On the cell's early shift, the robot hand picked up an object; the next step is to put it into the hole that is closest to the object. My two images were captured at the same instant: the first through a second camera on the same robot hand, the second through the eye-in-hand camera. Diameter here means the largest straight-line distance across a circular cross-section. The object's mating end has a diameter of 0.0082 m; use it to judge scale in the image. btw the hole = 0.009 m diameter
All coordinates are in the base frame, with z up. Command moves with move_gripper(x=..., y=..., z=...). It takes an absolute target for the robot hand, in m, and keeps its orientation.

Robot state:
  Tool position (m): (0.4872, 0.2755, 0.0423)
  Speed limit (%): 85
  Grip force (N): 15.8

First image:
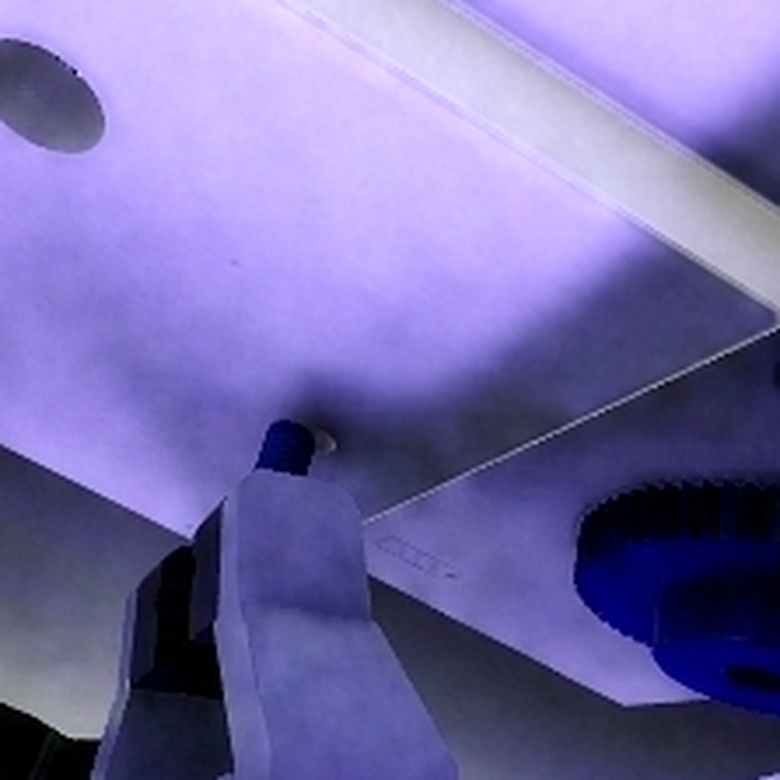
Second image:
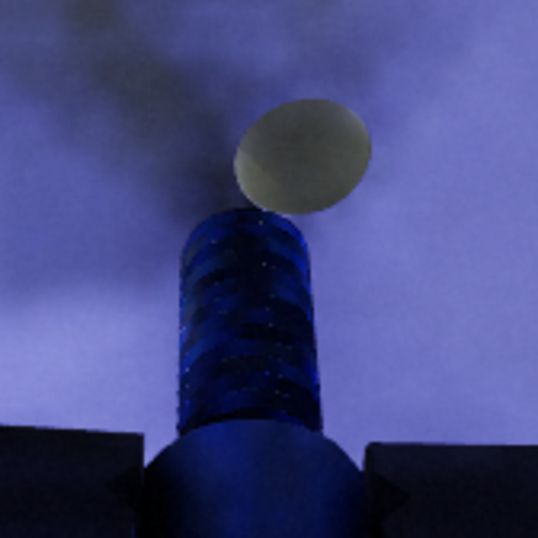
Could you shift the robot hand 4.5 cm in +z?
move_gripper(x=0.4872, y=0.2755, z=0.0873)
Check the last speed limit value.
85%
